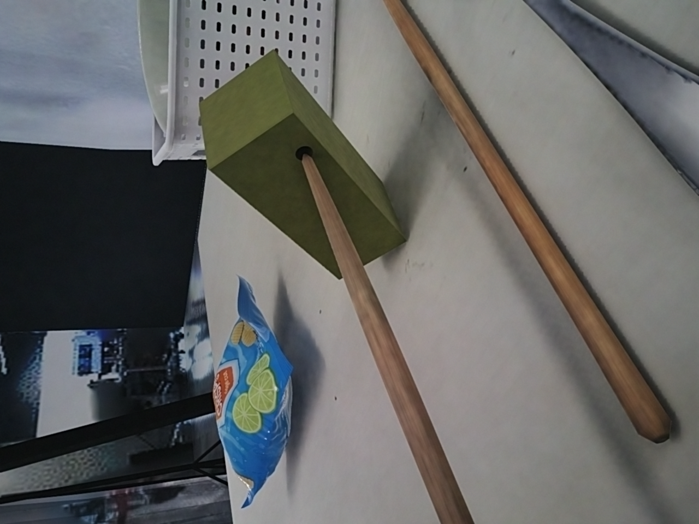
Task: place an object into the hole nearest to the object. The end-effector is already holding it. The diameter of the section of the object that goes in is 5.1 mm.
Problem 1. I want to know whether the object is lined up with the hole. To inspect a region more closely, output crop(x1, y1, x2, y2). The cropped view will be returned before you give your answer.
crop(250, 110, 350, 210)
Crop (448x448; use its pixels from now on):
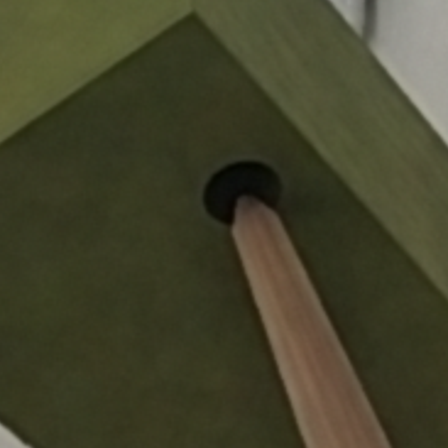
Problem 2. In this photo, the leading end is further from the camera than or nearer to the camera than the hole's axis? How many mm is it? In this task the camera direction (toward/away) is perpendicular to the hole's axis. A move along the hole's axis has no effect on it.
Further, 0.7 mm
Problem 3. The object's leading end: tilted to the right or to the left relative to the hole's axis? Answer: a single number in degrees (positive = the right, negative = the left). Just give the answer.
-4
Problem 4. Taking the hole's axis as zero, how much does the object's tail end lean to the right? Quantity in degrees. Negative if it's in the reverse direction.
4
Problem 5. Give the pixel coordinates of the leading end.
(245, 201)
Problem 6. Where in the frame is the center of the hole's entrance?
(242, 193)
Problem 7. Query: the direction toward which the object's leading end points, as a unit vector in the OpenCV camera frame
[-0.30, -0.73, 0.61]
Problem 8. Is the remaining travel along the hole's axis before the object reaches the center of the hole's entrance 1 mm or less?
Yes
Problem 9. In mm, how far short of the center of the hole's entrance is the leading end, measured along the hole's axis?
0.2 mm
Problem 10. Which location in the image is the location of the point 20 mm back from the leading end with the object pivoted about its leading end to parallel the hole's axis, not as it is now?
(299, 379)
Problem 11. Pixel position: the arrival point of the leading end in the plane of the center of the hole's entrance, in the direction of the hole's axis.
(245, 200)
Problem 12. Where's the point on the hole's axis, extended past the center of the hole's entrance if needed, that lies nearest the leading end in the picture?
(243, 194)
